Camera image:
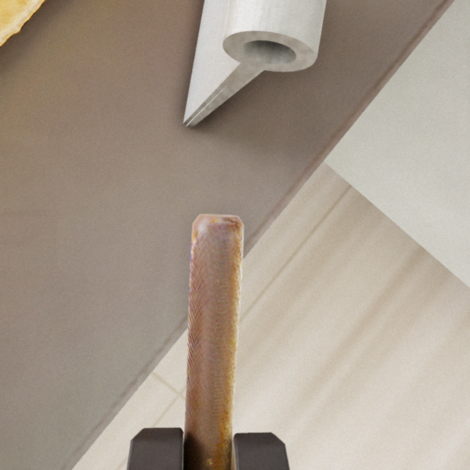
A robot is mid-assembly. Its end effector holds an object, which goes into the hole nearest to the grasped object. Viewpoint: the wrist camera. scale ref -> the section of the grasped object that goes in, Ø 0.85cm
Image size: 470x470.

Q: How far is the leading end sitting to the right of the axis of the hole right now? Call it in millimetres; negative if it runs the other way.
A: -4
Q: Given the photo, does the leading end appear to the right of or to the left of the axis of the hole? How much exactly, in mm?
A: 4 mm left
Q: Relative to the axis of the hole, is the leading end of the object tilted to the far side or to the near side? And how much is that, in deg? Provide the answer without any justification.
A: 8° to the near side
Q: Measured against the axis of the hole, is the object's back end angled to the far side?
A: Yes
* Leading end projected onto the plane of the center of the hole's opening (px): [247, 48]
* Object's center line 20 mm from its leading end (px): [213, 335]
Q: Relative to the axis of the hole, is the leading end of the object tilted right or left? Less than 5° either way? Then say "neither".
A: Left
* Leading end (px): [218, 215]
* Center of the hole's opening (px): [268, 53]
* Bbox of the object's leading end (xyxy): [192, 213, 244, 217]
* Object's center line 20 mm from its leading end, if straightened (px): [198, 338]
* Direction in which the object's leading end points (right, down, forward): [0.05, -0.99, -0.10]
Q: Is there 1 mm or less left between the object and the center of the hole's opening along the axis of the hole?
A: No
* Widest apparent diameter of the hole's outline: 56 px
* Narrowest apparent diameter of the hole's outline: 23 px
